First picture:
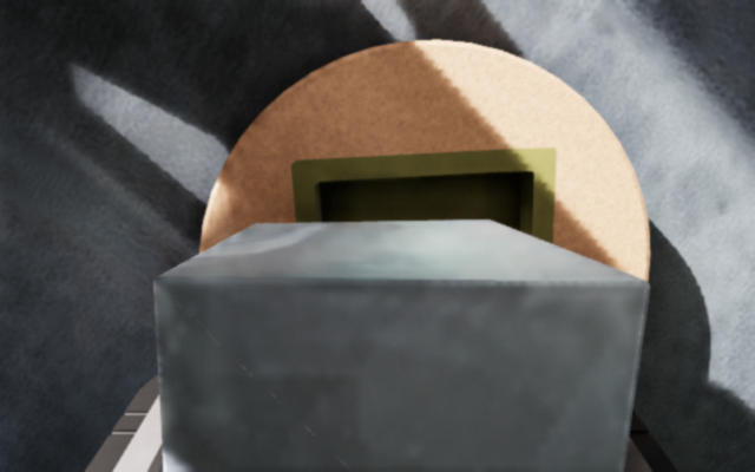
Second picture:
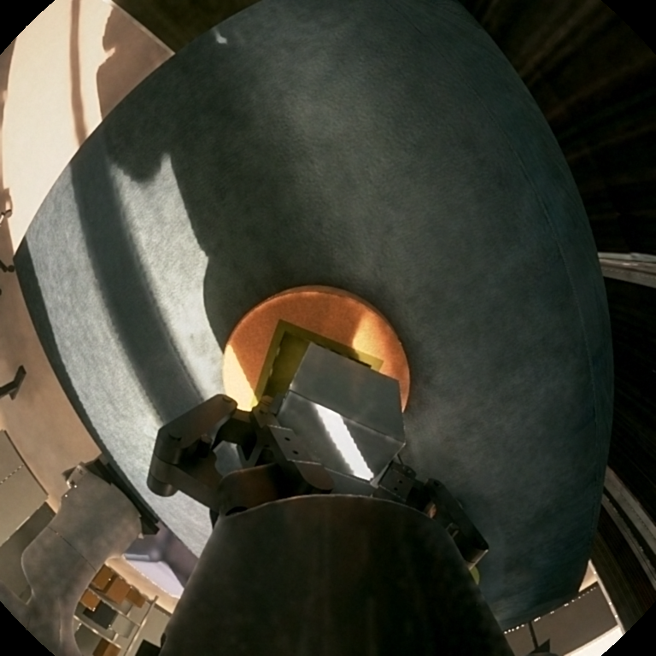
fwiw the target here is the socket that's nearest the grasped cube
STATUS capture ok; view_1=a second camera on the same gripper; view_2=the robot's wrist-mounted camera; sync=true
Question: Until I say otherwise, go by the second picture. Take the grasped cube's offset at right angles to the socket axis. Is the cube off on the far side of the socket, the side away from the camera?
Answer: No

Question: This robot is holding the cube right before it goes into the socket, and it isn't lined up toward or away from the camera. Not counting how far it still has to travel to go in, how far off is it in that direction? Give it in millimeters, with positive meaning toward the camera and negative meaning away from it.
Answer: +5.3 mm

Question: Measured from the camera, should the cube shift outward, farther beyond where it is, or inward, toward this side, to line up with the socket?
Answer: Outward

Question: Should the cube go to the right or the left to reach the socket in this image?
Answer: The left

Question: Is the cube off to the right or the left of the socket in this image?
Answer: The right

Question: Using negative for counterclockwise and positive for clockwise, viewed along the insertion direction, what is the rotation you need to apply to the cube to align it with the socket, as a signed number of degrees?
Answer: -2.1°

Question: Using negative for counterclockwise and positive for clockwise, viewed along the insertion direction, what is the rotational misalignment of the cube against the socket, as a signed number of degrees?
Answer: +2.1°

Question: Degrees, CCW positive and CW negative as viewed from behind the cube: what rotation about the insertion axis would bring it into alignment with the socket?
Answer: 2.1°
